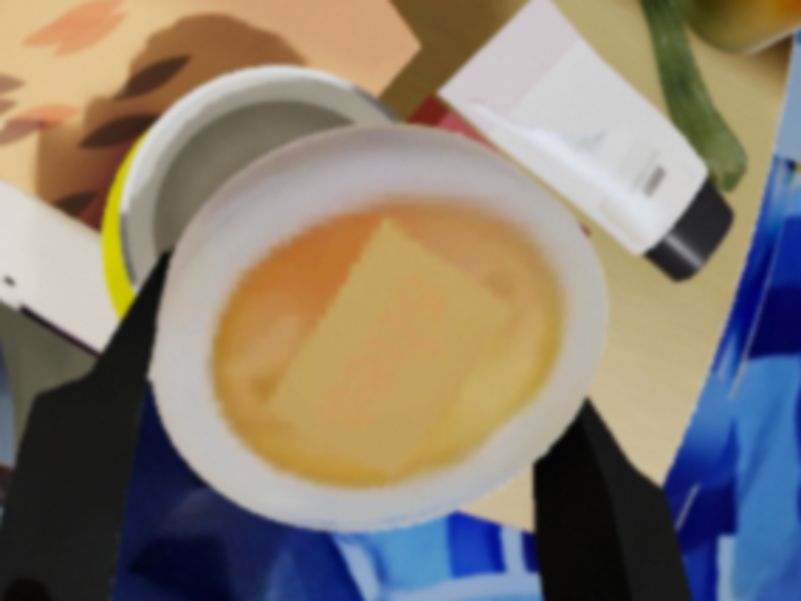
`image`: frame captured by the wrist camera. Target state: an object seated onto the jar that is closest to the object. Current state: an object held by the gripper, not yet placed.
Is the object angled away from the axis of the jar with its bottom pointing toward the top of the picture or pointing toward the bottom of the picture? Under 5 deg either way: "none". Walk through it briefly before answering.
Bottom at (374, 325)
10 mm back along its center line: (387, 359)
If it were straight, that would be at (381, 332)
The difference has a component of 27.8 px toward the bottom of the picture
At about 6.46 px/mm, that's 27.8 / 6.46 = 4.3 mm
Its top leans asin(4.3 / 10) = 25° that way, so its bottom points toward the top of the picture
Answer: up
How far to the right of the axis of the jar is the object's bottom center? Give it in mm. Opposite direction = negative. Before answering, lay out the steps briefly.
Bottom at (374, 325), jar at (279, 225)
Gap along the axis ≈ 16.0 mm
Pushed straight on, it lands at (365, 315)
Its miss has a component of 85.8 px right
Scale that way ≈ 5.39 px/mm
Offset = 85.8 / 5.39 = 15.9 mm
Answer: 15.9
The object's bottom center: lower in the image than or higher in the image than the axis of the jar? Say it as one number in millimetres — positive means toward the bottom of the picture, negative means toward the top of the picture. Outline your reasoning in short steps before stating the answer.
Bottom at (374, 325), jar at (279, 225)
Gap along the axis ≈ 16.0 mm
Pushed straight on, it lands at (365, 315)
Its miss has a component of 89.8 px toward the bottom of the picture
Scale that way ≈ 5.3 px/mm
Offset = 89.8 / 5.3 = 16.9 mm
Answer: 16.9
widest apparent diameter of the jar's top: 327 px
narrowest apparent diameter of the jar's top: 317 px
